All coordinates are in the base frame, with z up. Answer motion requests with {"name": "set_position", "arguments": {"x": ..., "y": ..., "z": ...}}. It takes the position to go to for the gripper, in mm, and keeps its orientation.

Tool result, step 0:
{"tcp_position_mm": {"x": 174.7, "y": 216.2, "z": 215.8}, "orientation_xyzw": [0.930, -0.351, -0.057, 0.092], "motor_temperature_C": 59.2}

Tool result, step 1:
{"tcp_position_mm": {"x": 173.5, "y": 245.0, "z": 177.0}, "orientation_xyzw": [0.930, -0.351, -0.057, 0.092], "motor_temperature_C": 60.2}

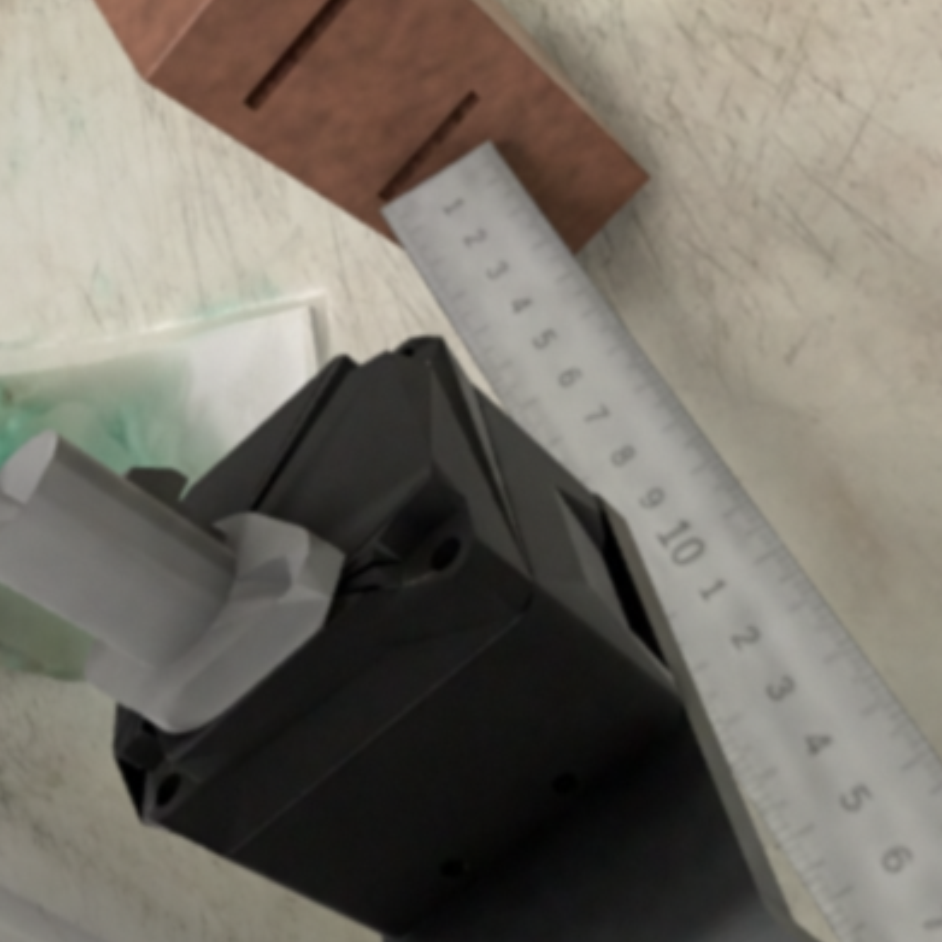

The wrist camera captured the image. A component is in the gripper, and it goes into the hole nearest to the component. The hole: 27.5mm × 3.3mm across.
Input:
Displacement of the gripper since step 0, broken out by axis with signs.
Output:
{"x": -1.2, "y": 28.8, "z": -38.8}
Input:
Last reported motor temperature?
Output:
60.2 C
